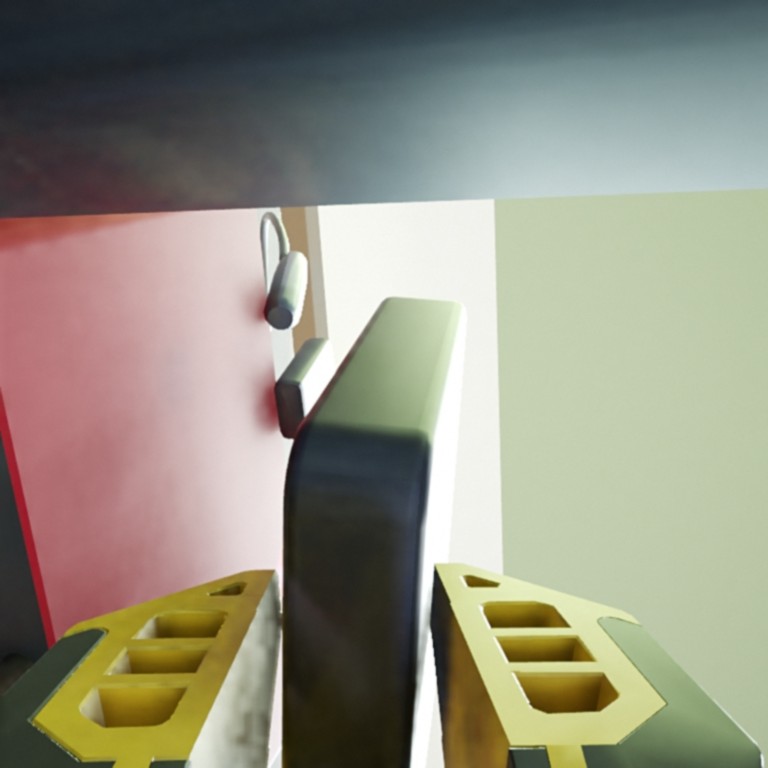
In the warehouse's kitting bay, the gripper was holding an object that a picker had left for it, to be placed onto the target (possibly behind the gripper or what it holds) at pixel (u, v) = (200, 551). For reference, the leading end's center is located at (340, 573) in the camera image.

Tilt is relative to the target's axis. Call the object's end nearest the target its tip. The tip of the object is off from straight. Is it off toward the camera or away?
toward
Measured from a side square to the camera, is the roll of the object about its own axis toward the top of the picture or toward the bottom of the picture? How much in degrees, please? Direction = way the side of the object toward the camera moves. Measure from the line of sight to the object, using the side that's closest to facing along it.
32° down
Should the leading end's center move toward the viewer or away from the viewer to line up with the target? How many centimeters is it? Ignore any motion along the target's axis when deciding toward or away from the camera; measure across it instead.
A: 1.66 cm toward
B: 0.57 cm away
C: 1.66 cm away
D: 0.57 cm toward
B
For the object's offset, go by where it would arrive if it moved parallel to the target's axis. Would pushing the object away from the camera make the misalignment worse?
No
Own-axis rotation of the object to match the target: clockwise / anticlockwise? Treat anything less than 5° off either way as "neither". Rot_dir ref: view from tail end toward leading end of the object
neither
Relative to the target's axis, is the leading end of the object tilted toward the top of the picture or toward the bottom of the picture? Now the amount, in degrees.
0°
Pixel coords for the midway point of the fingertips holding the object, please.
(357, 597)
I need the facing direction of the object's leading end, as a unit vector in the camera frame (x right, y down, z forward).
[-0.99, -0.09, 0.12]
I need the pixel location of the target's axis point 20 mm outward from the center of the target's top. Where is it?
(277, 560)
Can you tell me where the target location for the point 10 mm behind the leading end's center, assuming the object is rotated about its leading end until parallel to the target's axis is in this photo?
(384, 578)
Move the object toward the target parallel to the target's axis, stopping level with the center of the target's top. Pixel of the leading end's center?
(186, 556)
